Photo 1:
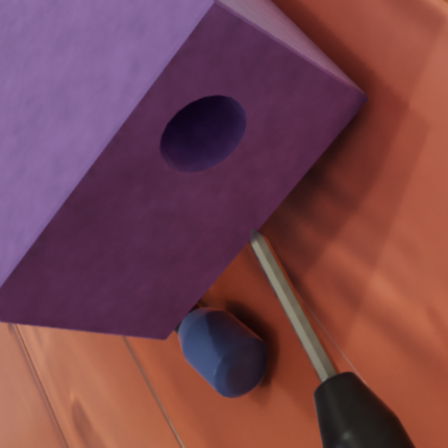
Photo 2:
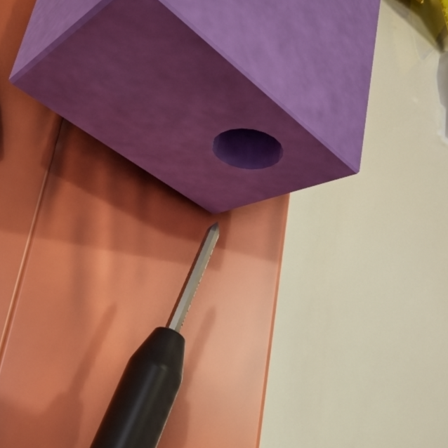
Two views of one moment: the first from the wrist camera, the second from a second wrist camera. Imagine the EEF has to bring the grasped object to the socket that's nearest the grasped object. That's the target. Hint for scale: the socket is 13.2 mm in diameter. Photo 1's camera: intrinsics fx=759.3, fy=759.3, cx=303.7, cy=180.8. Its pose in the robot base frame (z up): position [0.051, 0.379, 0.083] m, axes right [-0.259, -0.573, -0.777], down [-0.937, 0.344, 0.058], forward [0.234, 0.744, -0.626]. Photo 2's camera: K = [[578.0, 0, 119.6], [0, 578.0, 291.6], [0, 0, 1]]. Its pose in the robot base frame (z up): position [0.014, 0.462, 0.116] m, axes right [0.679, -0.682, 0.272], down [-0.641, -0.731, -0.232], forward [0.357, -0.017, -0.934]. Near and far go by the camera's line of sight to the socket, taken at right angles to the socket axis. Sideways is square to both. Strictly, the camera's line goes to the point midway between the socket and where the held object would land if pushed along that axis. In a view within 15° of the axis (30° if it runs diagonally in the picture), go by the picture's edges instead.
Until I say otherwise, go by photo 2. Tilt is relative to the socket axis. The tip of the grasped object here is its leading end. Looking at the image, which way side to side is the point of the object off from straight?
Right
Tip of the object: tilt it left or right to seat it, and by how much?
Left by 10°
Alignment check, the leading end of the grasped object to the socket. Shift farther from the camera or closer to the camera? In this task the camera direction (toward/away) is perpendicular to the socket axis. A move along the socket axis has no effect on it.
farther
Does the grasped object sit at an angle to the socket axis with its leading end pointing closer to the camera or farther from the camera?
farther
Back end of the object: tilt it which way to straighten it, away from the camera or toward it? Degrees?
Away from the camera, 4°
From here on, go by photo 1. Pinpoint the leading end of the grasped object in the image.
(250, 227)
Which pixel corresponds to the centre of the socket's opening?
(204, 135)
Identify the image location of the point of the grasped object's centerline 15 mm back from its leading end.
(303, 327)
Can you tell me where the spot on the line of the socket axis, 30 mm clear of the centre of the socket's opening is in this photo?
(319, 288)
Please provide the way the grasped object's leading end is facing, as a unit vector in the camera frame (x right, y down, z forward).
[-0.45, -0.76, 0.48]
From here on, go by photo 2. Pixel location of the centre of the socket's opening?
(246, 150)
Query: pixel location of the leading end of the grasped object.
(217, 221)
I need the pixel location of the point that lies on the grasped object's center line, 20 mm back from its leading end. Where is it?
(176, 320)
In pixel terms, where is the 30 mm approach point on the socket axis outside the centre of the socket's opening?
(217, 300)
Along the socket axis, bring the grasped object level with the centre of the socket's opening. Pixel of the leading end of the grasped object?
(233, 143)
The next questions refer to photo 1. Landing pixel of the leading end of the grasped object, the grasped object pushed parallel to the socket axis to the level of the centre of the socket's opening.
(196, 152)
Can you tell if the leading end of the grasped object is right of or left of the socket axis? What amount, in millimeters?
2 mm left
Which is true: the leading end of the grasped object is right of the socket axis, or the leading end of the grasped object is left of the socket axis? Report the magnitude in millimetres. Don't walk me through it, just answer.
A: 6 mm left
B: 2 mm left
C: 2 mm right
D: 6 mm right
B
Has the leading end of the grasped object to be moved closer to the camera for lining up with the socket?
yes
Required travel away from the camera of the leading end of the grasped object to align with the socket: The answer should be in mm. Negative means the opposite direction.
-2
